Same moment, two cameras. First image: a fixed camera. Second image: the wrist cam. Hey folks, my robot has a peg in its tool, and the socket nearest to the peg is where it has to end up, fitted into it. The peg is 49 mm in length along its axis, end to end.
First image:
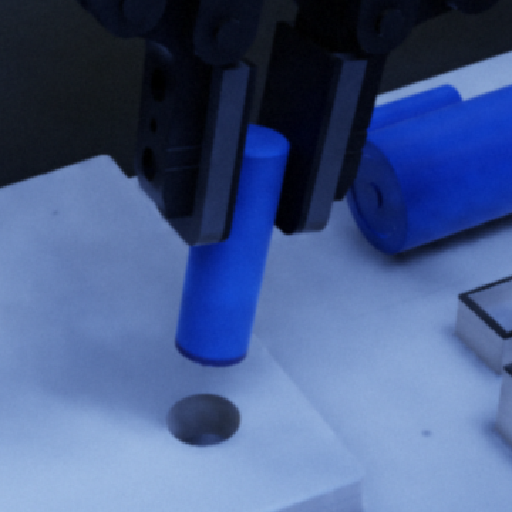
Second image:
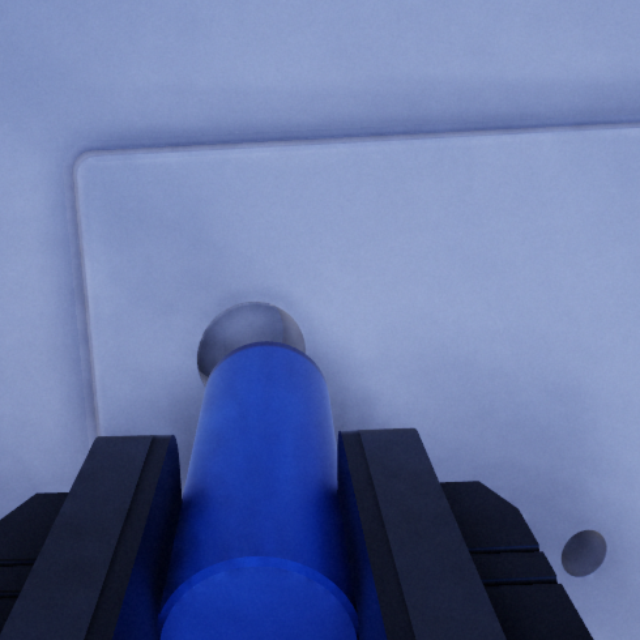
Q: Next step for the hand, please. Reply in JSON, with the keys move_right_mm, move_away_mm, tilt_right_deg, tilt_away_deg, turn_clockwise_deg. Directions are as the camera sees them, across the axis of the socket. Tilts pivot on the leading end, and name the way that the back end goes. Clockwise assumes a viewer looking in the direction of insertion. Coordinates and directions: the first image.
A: {"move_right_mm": -2.9, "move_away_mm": -0.6, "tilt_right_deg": -12, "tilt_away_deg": -9, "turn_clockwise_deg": 0}
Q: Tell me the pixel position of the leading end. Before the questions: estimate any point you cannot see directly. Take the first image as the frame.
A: (210, 347)
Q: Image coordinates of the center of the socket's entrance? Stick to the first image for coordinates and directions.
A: (203, 419)
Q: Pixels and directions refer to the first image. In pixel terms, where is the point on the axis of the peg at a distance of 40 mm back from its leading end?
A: (240, 181)
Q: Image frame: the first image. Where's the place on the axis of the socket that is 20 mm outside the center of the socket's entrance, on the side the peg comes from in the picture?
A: (198, 355)
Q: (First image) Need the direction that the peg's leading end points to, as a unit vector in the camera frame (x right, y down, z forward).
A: [-0.04, 0.83, 0.56]
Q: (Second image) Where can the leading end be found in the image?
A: (266, 399)
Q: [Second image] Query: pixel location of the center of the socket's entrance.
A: (252, 356)
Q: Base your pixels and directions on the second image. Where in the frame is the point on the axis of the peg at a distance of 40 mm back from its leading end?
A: (262, 579)
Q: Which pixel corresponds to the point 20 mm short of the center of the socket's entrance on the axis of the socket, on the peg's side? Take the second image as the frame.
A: (285, 396)
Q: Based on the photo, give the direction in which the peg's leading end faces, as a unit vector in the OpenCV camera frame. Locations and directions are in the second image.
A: [0.00, -0.29, 0.96]
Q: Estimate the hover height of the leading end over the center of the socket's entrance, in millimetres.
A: 21.4 mm
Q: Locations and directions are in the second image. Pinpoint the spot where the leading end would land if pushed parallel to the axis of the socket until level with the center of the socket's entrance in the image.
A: (233, 355)
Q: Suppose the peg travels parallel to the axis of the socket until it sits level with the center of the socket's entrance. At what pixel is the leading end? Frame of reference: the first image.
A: (215, 416)
